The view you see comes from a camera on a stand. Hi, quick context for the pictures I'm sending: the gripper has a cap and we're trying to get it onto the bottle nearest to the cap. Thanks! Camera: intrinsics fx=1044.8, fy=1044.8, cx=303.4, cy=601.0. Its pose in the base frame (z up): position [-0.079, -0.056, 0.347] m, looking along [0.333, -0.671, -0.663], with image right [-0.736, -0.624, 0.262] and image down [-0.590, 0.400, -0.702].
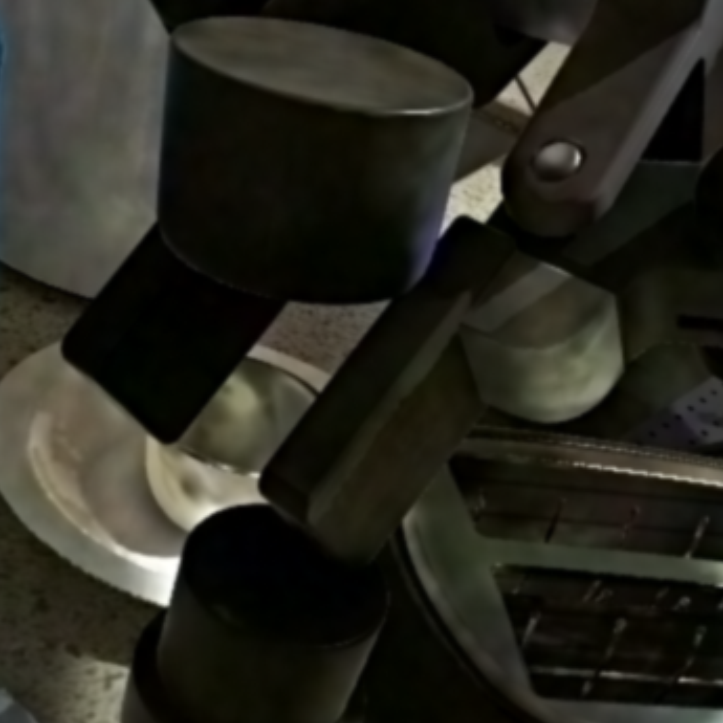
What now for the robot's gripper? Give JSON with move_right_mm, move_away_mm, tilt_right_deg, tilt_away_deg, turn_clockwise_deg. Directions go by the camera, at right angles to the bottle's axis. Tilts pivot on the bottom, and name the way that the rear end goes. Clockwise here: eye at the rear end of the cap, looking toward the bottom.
{"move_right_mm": 10.1, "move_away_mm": -18.7, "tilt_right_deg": 6, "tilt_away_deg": -2, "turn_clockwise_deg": 0}
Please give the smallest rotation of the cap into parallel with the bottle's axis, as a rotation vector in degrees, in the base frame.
[1, -7, 0]
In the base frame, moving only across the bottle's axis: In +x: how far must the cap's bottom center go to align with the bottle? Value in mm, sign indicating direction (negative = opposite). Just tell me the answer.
-18.3
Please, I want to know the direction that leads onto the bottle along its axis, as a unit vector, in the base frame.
[0.00, 0.00, -1.00]
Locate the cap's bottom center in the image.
(293,247)
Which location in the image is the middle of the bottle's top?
(288,570)
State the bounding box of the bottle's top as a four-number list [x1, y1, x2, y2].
[184, 501, 390, 649]
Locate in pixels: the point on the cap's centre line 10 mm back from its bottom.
(308,153)
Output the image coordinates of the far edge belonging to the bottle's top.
(304,507)
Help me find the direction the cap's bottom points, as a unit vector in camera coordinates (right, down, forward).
[-0.16, 0.75, 0.64]
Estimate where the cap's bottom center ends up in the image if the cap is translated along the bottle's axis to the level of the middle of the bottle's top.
(236,455)
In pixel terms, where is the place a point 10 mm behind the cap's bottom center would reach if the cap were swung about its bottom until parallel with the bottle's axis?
(318,157)
